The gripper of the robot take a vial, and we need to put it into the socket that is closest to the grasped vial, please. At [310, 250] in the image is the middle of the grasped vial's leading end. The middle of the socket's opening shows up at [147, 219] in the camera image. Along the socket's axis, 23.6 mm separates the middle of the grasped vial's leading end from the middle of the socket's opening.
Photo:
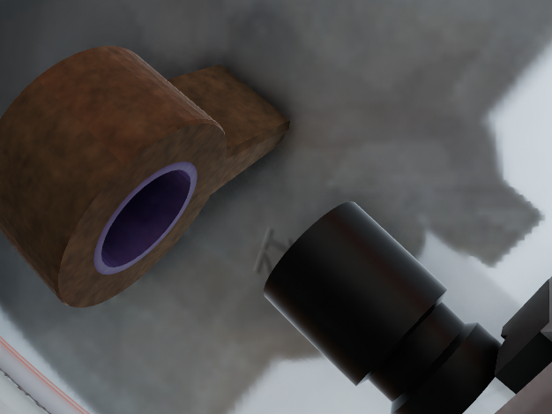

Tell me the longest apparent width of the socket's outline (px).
123 px

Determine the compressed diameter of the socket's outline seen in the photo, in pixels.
47 px

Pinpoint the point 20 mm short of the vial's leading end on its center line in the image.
[412, 347]

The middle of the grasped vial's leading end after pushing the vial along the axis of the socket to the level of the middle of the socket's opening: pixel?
[194, 150]

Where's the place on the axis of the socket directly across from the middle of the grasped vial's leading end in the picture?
[256, 319]

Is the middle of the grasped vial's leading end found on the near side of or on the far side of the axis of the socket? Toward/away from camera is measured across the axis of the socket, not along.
Near side

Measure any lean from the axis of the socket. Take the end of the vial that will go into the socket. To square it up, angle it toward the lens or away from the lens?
Toward the lens

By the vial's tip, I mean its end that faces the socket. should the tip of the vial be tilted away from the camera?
no

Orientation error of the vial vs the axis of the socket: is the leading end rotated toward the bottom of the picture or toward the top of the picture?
Up

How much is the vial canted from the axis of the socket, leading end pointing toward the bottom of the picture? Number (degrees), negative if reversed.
-4
